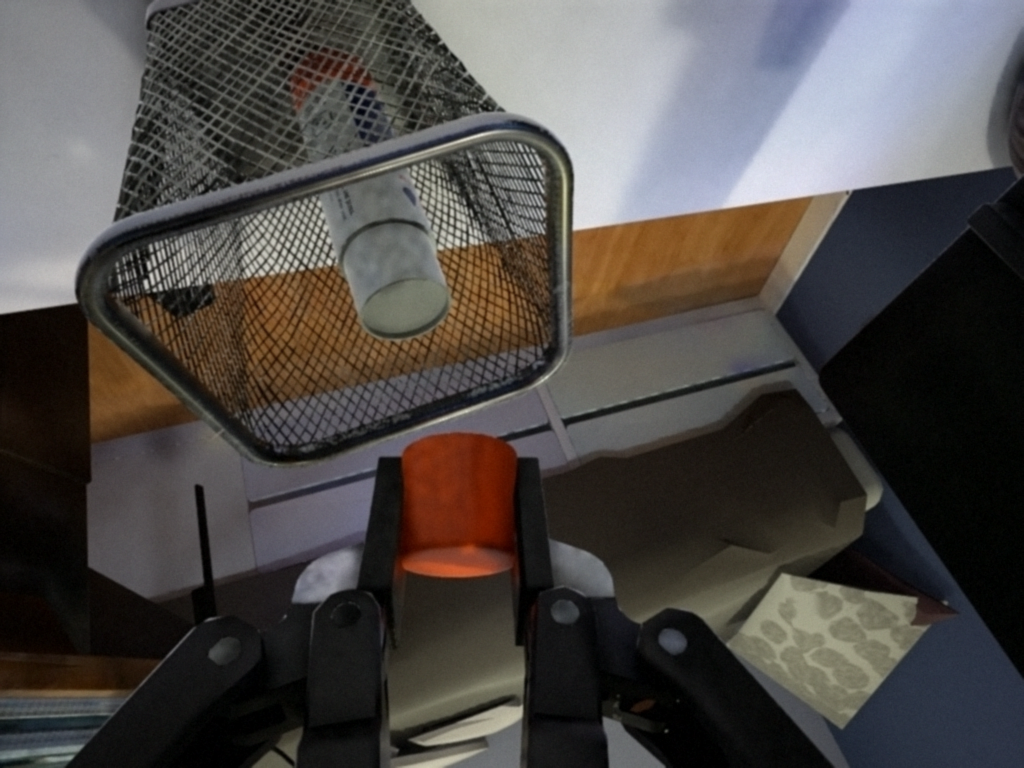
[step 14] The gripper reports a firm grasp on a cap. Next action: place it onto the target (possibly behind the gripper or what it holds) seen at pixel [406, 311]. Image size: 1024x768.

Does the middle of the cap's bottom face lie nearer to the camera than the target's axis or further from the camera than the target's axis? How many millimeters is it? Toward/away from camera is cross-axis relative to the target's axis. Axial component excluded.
further, 10.6 mm
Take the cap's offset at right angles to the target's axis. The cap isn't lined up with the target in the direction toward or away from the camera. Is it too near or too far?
Too far
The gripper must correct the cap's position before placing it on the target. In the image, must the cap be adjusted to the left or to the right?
To the left
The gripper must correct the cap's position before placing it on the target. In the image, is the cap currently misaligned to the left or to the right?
To the right
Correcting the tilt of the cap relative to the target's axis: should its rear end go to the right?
yes
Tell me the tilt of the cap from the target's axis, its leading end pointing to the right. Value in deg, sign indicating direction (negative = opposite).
17
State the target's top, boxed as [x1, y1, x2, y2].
[359, 277, 452, 340]
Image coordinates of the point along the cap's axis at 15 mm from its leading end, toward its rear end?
(459, 517)
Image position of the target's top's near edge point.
(396, 280)
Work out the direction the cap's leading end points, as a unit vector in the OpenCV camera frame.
[-0.03, -0.86, 0.51]
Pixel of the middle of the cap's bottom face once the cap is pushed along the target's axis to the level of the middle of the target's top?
(418, 333)
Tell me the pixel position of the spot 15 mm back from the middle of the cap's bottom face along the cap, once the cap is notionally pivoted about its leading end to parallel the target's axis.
(479, 514)
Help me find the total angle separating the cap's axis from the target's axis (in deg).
17°
